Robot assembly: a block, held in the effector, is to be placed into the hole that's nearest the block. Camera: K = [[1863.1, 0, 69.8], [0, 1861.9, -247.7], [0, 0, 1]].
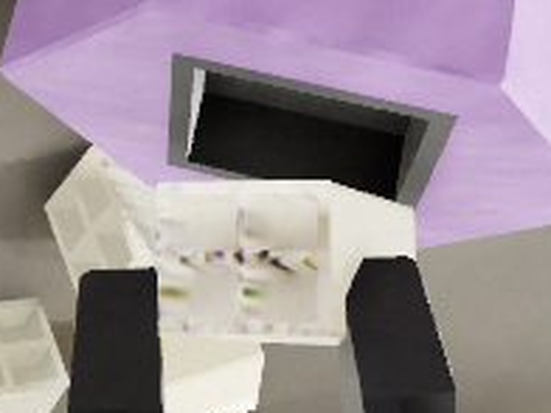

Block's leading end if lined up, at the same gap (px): [289, 196]
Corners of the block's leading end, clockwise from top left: [157, 182], [330, 180], [414, 206], [255, 207]

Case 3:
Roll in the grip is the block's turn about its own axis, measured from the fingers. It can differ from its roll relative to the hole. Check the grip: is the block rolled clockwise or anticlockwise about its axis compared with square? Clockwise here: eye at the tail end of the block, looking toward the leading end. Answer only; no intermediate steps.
Anticlockwise
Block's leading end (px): [289, 194]
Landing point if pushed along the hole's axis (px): [300, 140]
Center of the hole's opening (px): [299, 142]

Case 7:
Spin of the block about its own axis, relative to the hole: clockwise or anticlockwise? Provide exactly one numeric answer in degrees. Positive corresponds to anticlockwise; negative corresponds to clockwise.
25

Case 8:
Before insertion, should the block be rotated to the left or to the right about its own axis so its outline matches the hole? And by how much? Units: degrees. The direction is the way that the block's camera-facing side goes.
Right, 25°
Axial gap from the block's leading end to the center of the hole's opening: 6 mm

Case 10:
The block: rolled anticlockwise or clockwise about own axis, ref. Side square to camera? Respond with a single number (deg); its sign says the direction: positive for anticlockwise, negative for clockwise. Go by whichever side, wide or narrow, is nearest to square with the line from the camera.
22

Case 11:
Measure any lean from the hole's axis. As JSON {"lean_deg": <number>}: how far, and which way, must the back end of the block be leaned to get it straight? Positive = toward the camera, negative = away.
{"lean_deg": 11}

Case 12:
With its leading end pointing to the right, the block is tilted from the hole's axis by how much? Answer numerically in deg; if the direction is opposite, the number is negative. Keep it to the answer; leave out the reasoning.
-11
